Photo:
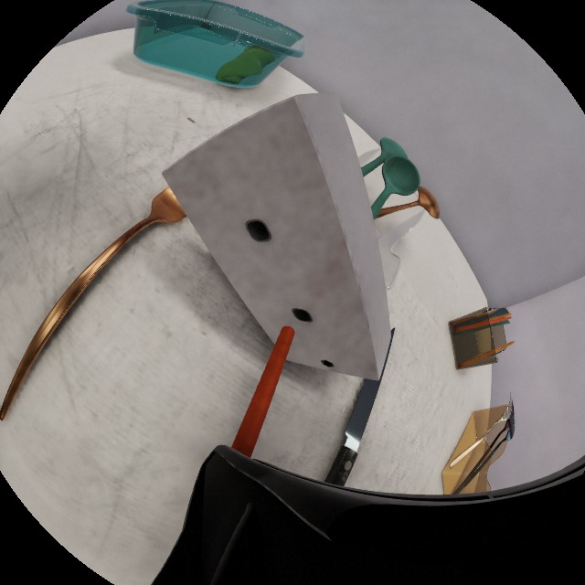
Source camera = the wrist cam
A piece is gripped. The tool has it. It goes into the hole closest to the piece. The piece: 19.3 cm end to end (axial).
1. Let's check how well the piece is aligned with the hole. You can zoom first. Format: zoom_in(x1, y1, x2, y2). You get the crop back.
zoom_in(200, 240, 340, 380)
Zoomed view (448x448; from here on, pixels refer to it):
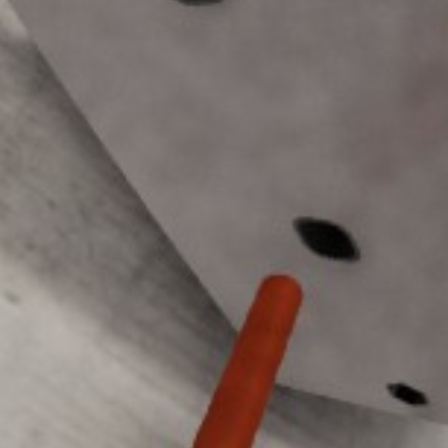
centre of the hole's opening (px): (326, 240)
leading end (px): (285, 282)
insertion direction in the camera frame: [0.43, -0.71, 0.56]
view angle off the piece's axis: 60 degrees
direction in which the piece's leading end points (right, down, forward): [0.30, -0.73, 0.62]
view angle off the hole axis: 60 degrees
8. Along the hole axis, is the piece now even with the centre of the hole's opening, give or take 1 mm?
no
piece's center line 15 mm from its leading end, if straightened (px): (226, 387)
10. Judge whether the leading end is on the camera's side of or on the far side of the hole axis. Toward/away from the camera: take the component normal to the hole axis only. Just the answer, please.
camera's side
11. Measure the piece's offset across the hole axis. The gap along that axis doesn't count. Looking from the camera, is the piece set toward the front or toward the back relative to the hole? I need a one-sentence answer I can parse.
It is set toward the front.
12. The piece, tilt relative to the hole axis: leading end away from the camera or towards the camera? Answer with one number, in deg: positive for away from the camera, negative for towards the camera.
4
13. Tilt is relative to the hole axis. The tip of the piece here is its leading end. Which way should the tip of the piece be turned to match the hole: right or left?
Right
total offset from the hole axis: 3.6 mm
